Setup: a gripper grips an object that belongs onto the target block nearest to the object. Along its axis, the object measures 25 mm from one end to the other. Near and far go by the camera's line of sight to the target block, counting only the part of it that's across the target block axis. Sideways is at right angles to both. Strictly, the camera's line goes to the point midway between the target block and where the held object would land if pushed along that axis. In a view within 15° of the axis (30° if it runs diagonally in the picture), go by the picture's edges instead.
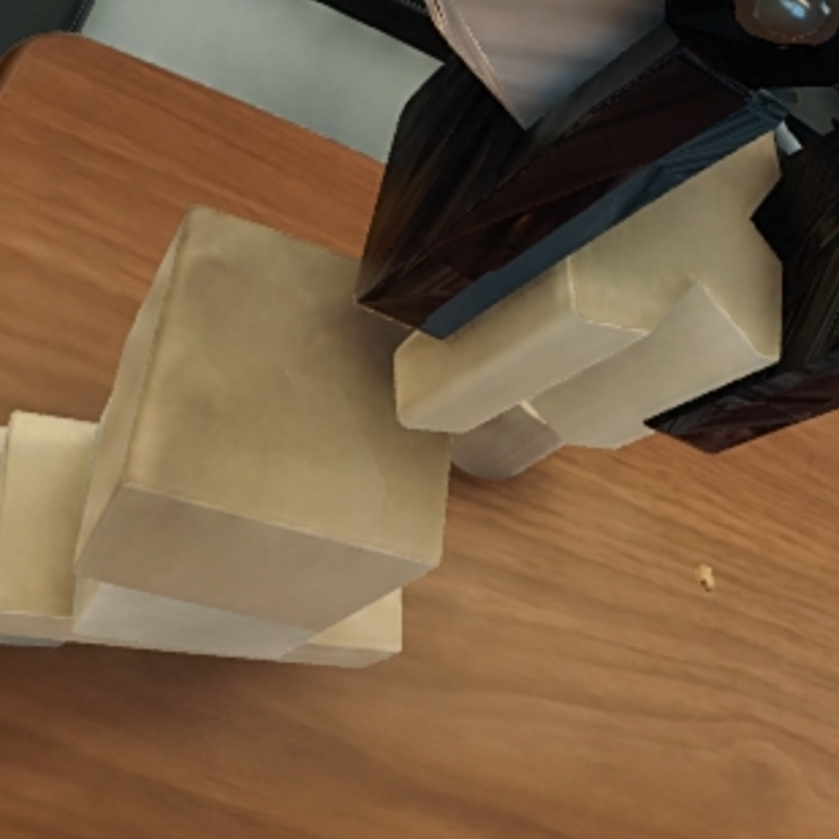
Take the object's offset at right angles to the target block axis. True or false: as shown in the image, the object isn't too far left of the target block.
True

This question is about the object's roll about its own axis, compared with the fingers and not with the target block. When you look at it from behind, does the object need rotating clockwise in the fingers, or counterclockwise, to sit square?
clockwise

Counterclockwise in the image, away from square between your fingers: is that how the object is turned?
Yes

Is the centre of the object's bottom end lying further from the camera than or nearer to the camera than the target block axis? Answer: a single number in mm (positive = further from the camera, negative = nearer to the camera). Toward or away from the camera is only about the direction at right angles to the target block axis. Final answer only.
15

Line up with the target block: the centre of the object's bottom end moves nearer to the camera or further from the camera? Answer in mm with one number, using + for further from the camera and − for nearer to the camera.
-15

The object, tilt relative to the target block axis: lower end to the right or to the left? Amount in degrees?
left, 5°

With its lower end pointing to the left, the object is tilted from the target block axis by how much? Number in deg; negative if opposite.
5

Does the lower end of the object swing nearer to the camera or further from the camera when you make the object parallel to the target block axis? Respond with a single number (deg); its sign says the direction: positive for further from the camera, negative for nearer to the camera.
-2

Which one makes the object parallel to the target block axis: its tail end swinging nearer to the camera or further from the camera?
further

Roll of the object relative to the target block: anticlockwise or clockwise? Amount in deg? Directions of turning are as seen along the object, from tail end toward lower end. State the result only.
anticlockwise, 13°

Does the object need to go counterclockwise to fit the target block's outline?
No

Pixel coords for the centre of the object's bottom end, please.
[505, 315]

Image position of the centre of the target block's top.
[312, 377]

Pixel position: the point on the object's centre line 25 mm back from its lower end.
[687, 197]

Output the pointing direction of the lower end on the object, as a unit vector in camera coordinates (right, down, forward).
[-0.55, 0.18, 0.82]

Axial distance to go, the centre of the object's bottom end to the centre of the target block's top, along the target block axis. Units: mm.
7 mm

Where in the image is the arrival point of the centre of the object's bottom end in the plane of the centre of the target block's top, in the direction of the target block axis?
[467, 348]

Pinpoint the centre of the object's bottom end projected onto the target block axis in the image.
[343, 341]
